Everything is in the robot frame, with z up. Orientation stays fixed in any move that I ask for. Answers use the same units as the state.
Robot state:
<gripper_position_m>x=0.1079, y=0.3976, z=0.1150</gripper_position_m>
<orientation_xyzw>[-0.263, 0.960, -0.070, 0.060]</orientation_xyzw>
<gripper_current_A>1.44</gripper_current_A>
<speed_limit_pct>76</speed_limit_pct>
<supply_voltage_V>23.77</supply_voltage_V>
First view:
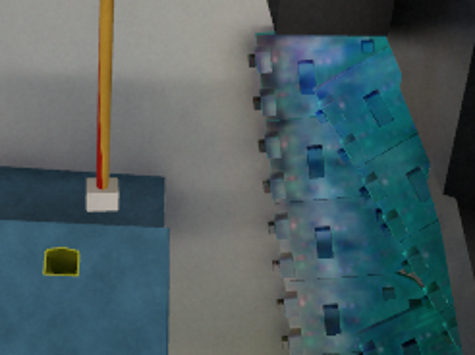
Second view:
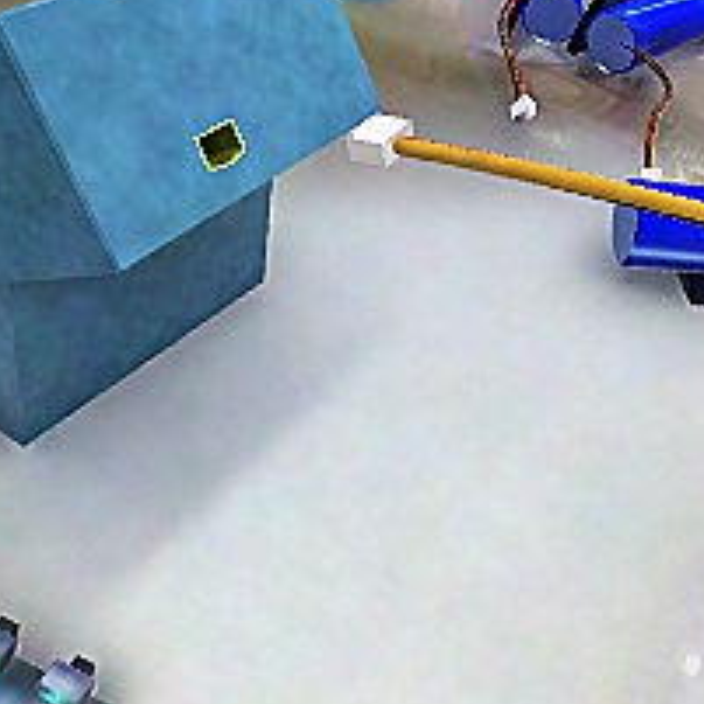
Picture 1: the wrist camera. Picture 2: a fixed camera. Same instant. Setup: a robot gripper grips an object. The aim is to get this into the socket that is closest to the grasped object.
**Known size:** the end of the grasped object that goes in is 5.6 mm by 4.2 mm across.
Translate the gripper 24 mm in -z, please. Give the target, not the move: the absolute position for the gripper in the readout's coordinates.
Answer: x=0.1079, y=0.3976, z=0.0910
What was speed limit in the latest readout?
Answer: 76%
